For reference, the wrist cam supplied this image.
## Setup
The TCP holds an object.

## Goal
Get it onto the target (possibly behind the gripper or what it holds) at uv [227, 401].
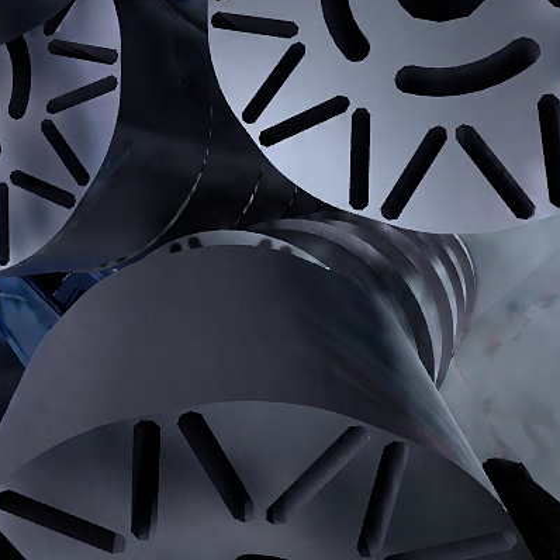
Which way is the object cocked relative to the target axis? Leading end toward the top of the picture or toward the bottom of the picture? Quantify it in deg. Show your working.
Leading end at [225, 438]
20 mm back along its center line: [229, 531]
If it were straight, that would be at [177, 479]
The difference has a component of 51.2 px toward the bottom of the picture
At about 7.07 px/mm, that's 51.2 / 7.07 = 7.2 mm
Its back end leans asin(7.2 / 20) = 21° that way, so its leading end points toward the top of the picture
Answer: up, 21 deg

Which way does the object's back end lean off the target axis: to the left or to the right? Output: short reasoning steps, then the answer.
Leading end at [225, 438]
20 mm back along its center line: [229, 531]
If it were straight, that would be at [177, 479]
The difference has a component of 45.5 px to the right
At about 6.25 px/mm, that's 45.5 / 6.25 = 7.3 mm
Its back end leans asin(7.3 / 20) = 21° that way, so its leading end points to the left
Answer: right

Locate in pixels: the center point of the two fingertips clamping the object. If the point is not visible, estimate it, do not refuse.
[228, 497]

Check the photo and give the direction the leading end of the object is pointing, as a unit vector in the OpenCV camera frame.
[-0.01, -0.26, 0.97]

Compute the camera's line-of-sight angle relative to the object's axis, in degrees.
39 deg

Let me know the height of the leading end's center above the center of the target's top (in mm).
23.0 mm

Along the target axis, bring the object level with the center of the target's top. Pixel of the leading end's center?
[264, 404]
